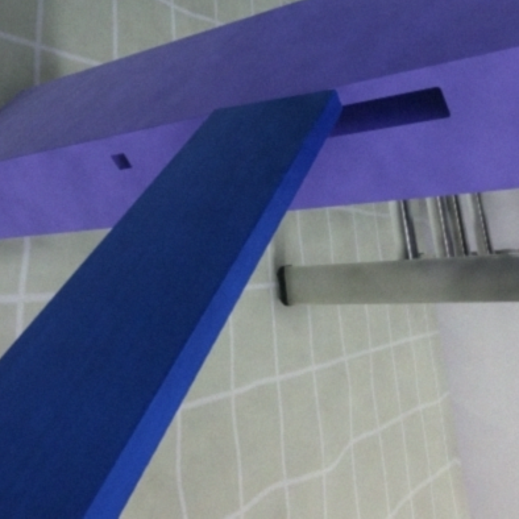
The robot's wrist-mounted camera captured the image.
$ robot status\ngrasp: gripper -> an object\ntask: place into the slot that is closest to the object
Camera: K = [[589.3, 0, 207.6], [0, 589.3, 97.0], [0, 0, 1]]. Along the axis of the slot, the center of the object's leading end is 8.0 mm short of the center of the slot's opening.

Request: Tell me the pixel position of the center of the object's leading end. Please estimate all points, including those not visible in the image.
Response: (275, 109)
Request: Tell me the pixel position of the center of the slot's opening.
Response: (369, 115)
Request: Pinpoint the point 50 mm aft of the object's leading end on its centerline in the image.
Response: (105, 345)
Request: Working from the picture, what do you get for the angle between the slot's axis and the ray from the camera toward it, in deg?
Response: 37°
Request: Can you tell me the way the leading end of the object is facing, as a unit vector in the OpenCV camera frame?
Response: [0.45, -0.50, 0.74]
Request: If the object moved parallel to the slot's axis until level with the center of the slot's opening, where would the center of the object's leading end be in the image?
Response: (288, 84)
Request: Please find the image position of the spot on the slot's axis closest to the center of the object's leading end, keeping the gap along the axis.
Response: (360, 143)
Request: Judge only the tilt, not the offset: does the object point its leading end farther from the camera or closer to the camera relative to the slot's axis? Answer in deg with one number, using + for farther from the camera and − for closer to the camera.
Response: 1
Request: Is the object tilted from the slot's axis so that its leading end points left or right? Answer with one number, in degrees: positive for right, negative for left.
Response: 4
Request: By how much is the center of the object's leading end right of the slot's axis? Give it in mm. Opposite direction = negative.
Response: -15.2
